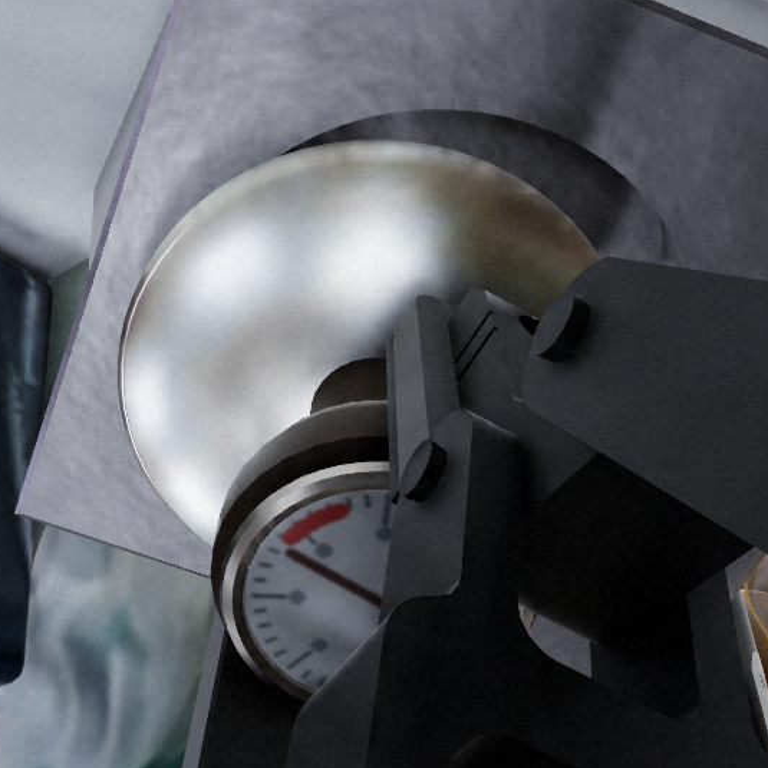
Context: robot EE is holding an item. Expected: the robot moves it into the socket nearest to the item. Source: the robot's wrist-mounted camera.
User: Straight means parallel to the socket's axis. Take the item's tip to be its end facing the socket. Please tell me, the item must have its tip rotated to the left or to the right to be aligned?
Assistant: To the right.

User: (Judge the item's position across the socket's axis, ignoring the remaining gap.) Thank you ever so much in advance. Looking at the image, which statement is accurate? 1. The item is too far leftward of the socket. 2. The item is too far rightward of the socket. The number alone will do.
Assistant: 1

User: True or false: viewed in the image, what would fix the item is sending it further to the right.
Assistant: True

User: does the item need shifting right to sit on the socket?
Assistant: yes

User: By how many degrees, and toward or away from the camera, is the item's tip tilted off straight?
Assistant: 5.1 degrees, away from the camera.
